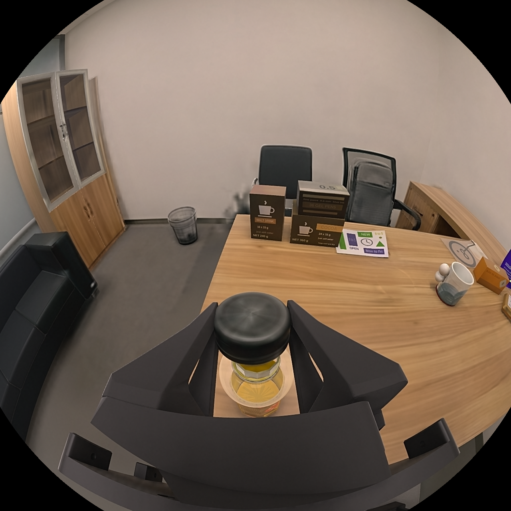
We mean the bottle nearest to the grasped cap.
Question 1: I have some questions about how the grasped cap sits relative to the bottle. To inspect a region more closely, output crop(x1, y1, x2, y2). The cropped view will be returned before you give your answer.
crop(170, 290, 300, 420)
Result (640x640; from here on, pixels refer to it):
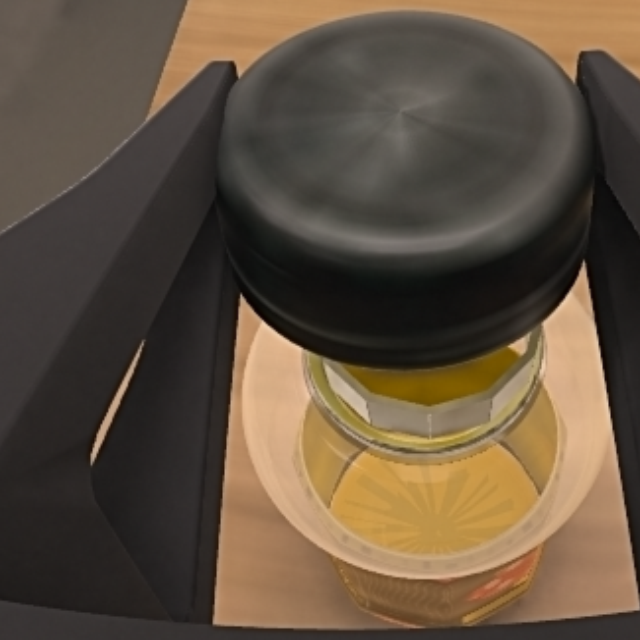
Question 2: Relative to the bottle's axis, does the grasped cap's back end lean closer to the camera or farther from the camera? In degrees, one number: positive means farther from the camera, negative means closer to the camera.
14
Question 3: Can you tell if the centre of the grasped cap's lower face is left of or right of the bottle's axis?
Left
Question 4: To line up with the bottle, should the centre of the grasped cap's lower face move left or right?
Right
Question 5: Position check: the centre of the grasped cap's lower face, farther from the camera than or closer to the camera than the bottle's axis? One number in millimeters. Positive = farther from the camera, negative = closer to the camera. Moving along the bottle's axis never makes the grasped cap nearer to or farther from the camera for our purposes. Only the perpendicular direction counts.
-5
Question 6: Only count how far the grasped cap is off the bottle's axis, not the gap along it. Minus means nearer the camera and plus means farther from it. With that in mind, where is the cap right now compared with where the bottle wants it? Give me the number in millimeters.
-5 mm
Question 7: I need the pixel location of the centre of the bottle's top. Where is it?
(427, 304)
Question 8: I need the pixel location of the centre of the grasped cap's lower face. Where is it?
(406, 224)
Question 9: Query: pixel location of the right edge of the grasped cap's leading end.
(585, 213)
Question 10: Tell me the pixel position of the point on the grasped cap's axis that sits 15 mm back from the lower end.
(401, 133)
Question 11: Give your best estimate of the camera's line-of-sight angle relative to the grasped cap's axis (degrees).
41°
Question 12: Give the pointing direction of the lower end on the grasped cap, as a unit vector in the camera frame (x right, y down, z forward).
[0.02, 0.89, 0.45]
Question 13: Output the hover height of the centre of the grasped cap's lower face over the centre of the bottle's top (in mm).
39 mm
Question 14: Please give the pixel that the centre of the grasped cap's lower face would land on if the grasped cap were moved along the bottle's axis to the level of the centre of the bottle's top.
(414, 337)
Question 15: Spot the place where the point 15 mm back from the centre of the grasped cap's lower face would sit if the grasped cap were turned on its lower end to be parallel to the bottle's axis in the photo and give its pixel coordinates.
(401, 160)
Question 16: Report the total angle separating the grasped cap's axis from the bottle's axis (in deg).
14°
